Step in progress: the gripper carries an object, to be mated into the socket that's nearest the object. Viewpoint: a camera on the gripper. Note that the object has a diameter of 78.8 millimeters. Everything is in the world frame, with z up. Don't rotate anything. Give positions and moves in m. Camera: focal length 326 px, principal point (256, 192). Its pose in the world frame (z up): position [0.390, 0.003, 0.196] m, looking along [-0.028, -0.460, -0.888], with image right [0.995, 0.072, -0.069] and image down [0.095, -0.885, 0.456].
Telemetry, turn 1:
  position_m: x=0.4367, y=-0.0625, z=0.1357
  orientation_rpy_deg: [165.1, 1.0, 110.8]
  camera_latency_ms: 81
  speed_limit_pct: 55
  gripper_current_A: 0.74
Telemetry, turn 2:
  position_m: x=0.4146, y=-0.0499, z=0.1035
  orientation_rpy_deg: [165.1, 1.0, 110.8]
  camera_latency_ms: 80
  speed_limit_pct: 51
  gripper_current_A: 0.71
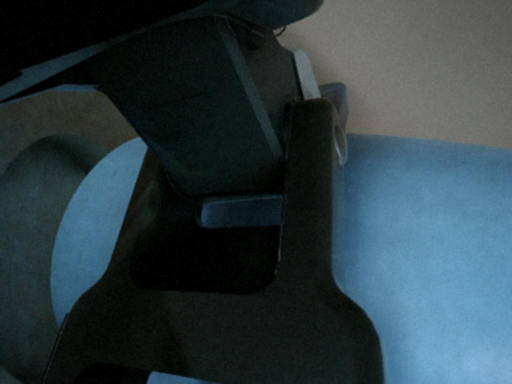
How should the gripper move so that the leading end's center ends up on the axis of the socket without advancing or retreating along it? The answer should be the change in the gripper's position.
x=-0.0004, y=0.0025, z=0.0016
